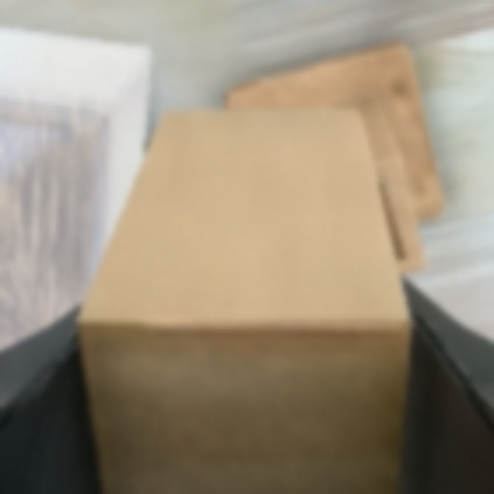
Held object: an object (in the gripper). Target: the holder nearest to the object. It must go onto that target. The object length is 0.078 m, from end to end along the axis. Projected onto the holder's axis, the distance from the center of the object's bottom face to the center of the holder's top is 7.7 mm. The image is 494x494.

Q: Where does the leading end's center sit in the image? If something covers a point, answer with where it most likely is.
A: [263, 199]
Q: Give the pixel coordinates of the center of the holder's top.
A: [349, 230]
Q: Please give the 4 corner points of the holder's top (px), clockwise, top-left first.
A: [267, 188], [401, 154], [428, 271], [302, 301]
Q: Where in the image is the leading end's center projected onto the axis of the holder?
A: [352, 244]
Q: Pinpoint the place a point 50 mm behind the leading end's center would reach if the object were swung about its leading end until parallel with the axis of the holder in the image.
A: [255, 315]
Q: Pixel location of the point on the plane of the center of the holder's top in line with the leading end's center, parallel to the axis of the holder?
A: [264, 186]
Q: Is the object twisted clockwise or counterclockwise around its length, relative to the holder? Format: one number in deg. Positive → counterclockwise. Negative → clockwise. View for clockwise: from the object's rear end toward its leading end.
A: -15
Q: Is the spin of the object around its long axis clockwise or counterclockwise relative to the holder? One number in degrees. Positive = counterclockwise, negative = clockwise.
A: -15
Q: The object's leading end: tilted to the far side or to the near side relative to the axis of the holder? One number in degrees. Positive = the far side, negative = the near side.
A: -3
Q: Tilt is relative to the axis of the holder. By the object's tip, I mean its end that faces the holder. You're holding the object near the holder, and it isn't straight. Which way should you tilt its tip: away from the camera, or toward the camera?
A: away
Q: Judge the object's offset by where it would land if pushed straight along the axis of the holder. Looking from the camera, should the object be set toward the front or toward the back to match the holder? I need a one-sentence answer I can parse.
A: It should be set toward the back.
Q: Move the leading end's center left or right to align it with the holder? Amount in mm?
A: Right, 19.4 mm
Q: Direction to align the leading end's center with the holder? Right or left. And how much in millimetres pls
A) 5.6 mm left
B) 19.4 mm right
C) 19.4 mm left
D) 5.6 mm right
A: B
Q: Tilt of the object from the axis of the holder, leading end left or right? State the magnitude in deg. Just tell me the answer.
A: 0 degrees
